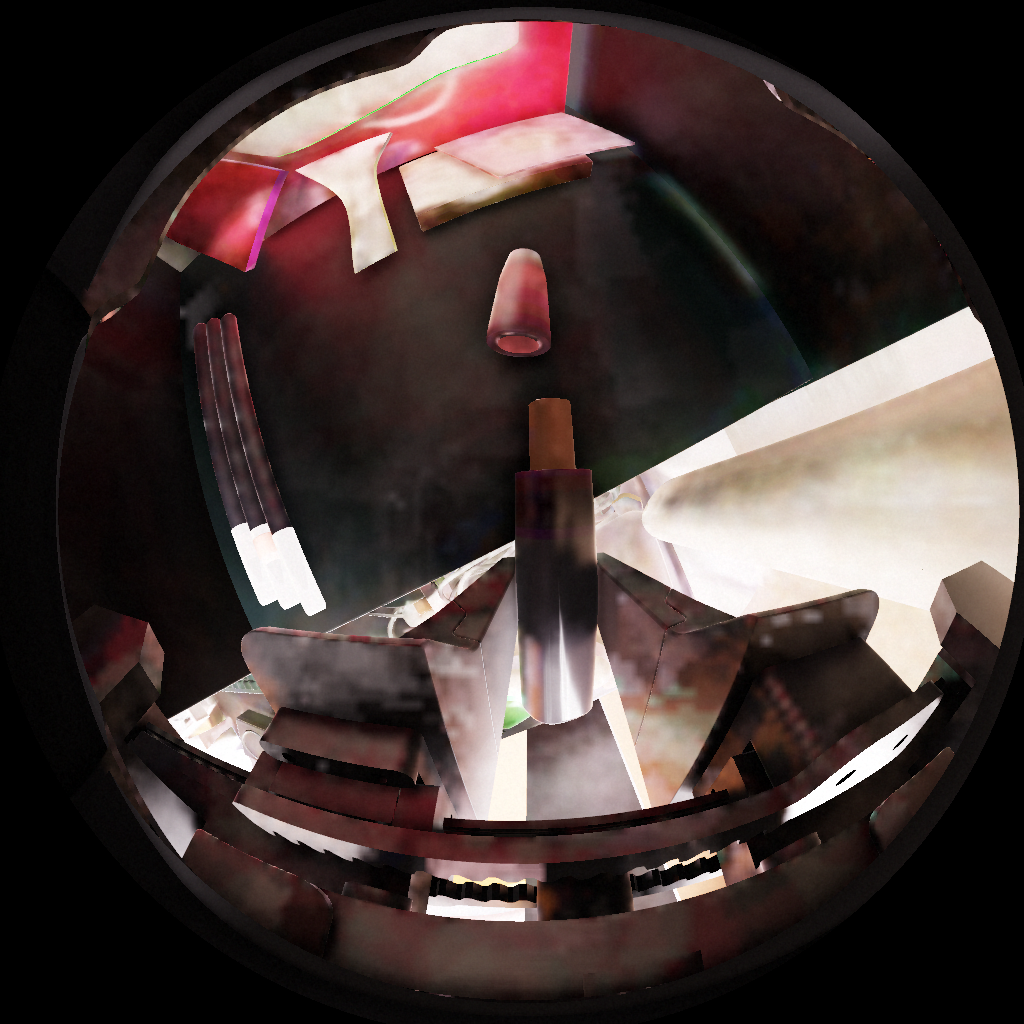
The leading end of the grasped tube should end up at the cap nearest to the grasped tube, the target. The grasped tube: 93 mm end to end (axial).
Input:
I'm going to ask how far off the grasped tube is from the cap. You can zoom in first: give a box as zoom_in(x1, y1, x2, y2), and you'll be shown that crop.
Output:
zoom_in(390, 290, 690, 590)
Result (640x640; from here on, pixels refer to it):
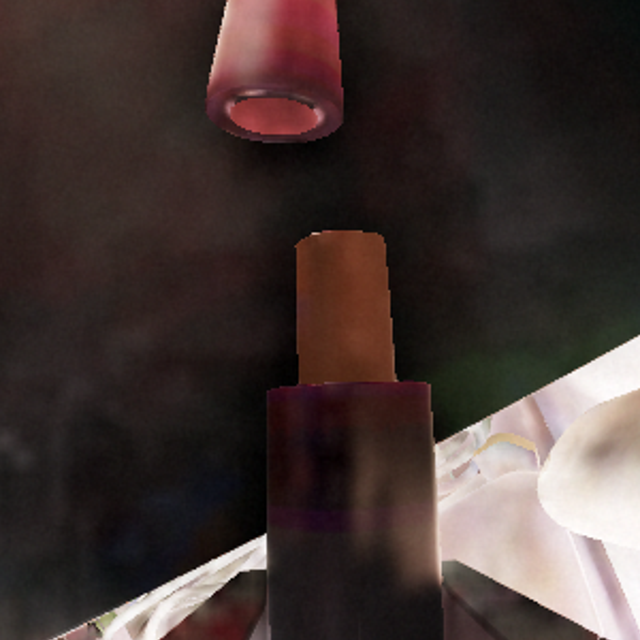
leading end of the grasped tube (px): (339, 239)
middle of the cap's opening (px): (273, 116)
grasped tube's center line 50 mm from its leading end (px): (355, 619)
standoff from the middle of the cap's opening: 18.0 mm
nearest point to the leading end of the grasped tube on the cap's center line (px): (264, 237)
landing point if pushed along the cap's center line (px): (345, 117)
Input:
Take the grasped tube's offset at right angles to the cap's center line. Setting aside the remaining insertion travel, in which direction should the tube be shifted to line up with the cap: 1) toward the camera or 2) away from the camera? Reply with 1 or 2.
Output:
2
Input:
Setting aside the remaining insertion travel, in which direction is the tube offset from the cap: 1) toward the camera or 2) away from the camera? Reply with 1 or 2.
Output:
1
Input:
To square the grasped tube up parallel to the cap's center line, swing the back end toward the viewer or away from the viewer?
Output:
toward
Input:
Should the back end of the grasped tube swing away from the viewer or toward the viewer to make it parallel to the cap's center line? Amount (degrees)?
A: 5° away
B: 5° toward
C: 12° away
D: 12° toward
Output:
B
